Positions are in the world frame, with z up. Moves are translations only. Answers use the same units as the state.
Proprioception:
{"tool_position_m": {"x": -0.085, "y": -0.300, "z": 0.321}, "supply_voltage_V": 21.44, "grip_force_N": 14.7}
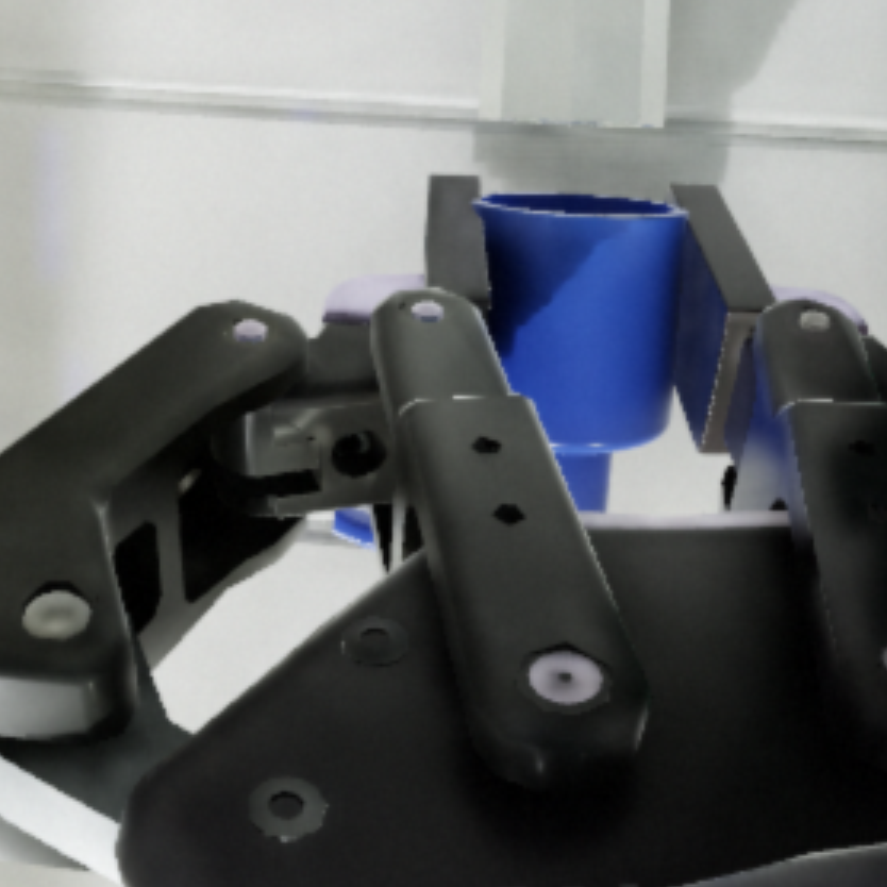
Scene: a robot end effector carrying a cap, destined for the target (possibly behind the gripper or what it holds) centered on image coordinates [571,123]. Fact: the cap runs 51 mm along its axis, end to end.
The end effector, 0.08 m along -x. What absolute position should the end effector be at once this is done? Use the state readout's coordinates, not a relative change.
{"x": -0.165, "y": -0.300, "z": 0.321}
